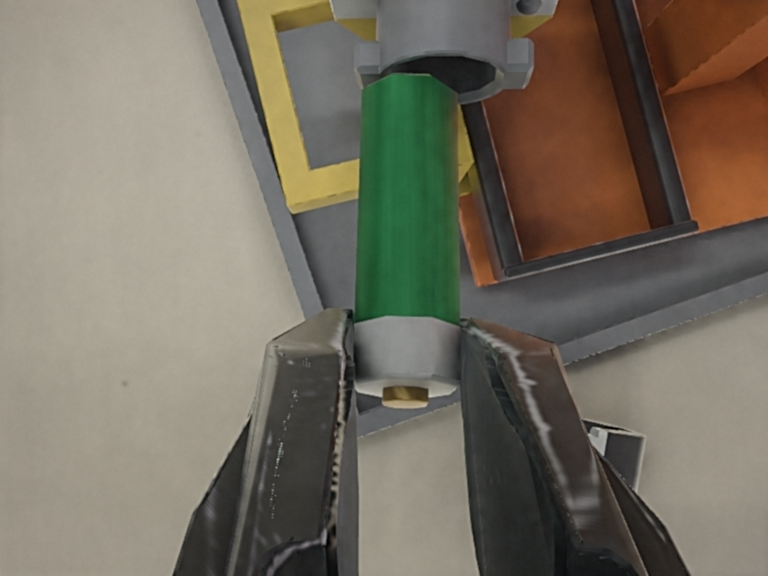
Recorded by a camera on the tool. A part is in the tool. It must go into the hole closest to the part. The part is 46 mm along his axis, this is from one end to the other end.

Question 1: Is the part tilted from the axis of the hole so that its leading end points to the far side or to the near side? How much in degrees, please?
10.0° to the far side
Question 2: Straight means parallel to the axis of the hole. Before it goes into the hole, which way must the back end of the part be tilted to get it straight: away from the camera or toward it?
The back end must be tilted 10.0° away from the camera.
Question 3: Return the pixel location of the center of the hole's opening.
(442, 81)
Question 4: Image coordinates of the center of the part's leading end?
(408, 97)
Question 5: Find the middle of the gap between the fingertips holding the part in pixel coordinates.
(404, 333)
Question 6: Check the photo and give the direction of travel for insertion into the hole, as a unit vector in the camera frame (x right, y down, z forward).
[0.01, -0.99, 0.14]
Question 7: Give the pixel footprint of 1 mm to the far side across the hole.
2.7
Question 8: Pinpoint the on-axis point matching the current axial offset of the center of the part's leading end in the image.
(442, 95)
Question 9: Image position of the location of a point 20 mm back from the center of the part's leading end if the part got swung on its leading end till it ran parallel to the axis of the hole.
(407, 228)
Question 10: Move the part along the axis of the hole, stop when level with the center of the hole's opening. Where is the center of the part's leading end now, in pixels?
(408, 83)
